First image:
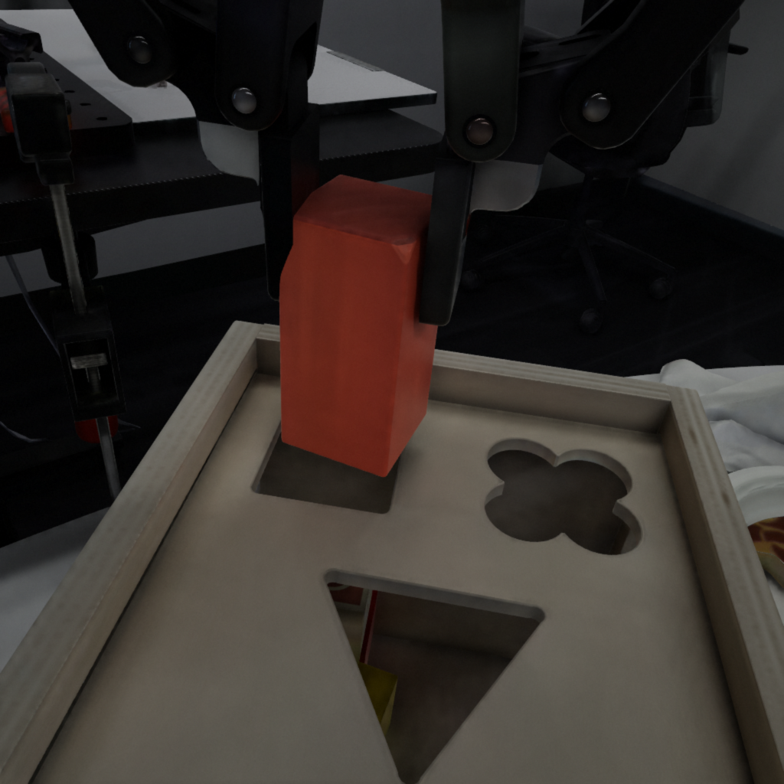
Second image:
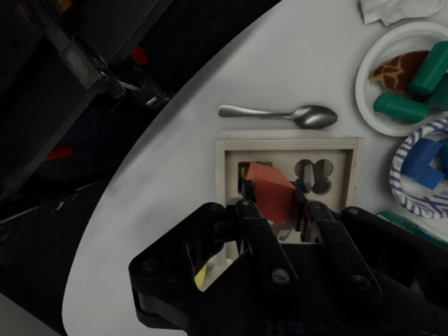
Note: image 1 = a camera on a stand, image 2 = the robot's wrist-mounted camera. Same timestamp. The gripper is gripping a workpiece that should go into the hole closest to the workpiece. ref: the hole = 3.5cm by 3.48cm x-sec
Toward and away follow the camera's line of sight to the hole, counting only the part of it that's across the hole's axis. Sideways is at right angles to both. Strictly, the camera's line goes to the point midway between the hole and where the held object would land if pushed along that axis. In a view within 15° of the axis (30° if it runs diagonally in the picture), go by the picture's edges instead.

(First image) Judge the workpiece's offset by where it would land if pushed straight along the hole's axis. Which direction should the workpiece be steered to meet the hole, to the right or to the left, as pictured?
It should be steered to the left.

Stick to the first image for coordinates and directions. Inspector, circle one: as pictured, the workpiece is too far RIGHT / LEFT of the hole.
Right

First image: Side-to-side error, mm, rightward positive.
5.5 mm

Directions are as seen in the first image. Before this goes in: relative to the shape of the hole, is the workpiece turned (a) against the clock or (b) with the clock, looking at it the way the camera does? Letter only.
b

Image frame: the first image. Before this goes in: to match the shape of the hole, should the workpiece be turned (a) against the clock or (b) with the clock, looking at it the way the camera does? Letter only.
a

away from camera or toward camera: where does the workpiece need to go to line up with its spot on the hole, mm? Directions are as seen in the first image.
toward camera, 1.7 mm

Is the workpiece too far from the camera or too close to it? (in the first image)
Too far from the camera, by 1.7 mm.

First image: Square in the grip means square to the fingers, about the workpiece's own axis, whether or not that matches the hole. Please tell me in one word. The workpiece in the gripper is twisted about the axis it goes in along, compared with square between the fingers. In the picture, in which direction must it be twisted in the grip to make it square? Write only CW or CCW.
CCW

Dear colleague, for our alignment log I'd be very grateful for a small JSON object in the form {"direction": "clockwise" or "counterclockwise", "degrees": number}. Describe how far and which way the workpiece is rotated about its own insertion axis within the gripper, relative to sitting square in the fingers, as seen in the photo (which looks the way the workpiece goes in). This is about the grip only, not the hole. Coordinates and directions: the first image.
{"direction": "clockwise", "degrees": 13.0}
